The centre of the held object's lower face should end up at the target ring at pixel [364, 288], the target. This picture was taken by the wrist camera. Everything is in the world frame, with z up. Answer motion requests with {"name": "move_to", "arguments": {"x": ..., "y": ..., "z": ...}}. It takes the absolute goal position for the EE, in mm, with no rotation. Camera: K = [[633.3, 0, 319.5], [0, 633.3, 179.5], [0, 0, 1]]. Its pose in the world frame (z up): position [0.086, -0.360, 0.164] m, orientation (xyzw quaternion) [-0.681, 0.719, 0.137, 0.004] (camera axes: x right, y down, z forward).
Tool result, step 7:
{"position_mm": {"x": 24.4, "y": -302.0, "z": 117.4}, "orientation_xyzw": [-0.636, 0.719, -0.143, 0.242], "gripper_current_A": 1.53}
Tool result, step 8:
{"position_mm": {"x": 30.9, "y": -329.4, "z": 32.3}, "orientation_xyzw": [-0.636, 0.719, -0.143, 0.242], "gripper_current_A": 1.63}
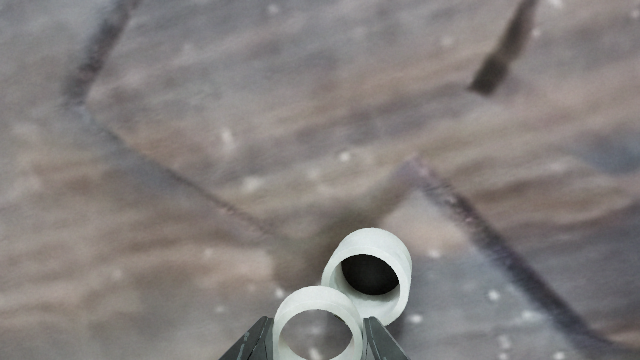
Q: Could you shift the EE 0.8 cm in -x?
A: {"name": "move_to", "arguments": {"x": 22.9, "y": -329.4, "z": 32.3}}
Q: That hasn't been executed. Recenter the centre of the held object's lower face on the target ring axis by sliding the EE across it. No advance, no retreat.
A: {"name": "move_to", "arguments": {"x": 39.6, "y": -340.8, "z": 32.3}}
